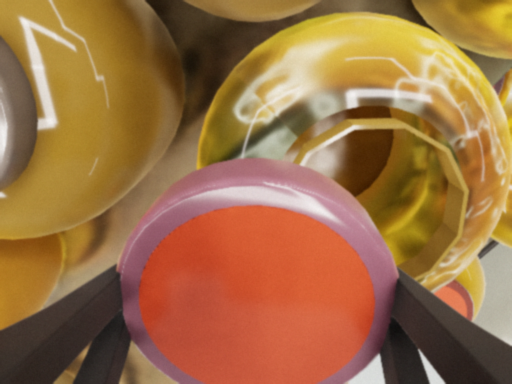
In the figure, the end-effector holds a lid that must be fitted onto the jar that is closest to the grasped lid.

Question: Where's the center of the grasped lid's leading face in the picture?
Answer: (257, 276)
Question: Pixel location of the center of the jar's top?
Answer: (373, 215)
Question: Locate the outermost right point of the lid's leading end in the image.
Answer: (383, 245)
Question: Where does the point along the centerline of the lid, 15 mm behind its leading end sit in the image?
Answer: (255, 311)
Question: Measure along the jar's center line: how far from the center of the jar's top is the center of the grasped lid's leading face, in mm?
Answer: 22 mm
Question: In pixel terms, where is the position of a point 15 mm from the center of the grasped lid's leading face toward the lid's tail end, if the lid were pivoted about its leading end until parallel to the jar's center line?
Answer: (256, 307)
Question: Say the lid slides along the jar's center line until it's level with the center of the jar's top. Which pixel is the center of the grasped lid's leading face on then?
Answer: (258, 241)
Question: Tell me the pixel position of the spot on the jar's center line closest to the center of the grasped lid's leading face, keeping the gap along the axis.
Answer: (393, 246)
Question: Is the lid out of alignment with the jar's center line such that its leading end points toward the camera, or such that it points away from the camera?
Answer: toward
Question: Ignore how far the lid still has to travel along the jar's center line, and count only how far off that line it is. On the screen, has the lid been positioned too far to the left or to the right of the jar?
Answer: It has been positioned too far to the left.
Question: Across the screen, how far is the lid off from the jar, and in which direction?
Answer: 39 mm to the left
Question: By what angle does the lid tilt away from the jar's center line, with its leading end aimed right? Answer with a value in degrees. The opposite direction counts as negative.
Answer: 2
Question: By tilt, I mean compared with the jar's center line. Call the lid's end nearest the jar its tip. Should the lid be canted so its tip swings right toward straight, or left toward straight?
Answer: Left
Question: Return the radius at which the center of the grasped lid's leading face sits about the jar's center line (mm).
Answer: 39 mm
